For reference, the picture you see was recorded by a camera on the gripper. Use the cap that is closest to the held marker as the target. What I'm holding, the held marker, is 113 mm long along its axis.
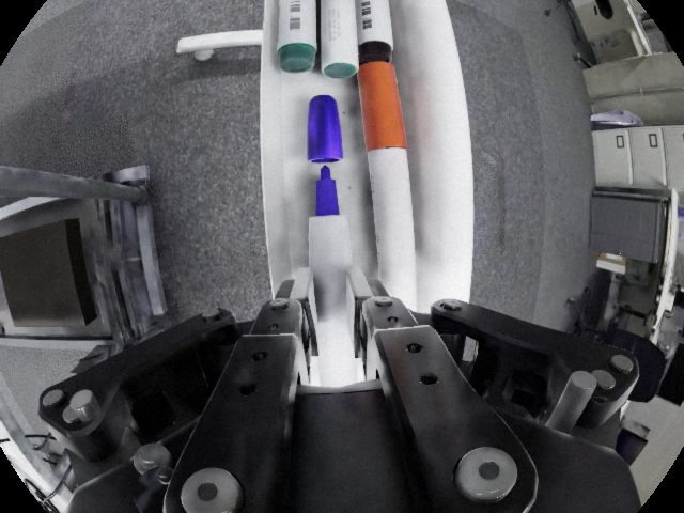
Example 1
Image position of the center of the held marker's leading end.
[325, 164]
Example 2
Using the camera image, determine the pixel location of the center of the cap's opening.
[325, 160]
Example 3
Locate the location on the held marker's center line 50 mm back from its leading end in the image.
[331, 283]
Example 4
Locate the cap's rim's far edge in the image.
[325, 162]
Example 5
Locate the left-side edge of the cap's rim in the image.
[311, 161]
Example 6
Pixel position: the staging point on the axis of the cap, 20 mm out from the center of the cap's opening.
[327, 207]
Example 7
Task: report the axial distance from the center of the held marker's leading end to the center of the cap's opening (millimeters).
1.6 mm
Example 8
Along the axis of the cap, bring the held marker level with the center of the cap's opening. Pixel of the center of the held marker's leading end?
[324, 160]
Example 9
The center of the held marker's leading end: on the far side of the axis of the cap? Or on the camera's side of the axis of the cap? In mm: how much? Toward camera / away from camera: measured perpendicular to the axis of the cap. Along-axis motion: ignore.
Can't tell exactly from this view: somewhere between 8.0 mm to the camera's side and 5.0 mm to the far side. I'd look again from closer, or from another side.
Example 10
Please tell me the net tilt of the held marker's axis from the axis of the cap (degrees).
6°
